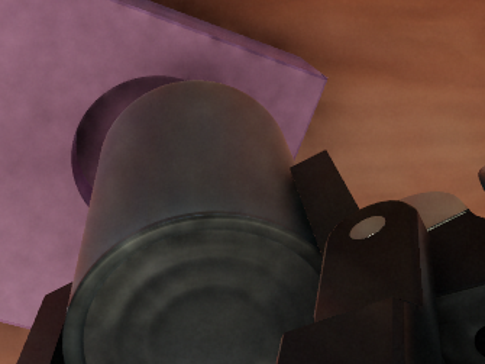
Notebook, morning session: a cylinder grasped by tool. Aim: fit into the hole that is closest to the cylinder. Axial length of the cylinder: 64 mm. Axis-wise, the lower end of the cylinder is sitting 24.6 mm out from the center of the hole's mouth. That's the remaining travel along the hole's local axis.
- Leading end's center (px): (195, 170)
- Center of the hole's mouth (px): (158, 160)
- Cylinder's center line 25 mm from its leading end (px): (200, 222)
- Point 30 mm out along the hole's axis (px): (162, 200)
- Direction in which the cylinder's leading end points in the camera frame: [-0.11, -0.39, 0.91]
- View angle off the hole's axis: 17°
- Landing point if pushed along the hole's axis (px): (188, 141)
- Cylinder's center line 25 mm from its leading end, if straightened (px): (205, 210)

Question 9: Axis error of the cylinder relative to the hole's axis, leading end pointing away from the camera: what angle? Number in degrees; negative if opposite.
-6

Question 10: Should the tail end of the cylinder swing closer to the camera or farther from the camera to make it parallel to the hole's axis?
Closer

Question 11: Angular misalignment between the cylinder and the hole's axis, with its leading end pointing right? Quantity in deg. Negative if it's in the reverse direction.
3

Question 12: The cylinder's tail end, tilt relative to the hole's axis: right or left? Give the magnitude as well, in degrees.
3° left

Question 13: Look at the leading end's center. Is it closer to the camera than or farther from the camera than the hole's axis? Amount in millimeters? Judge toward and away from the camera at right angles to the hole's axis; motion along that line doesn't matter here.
3.6 mm closer
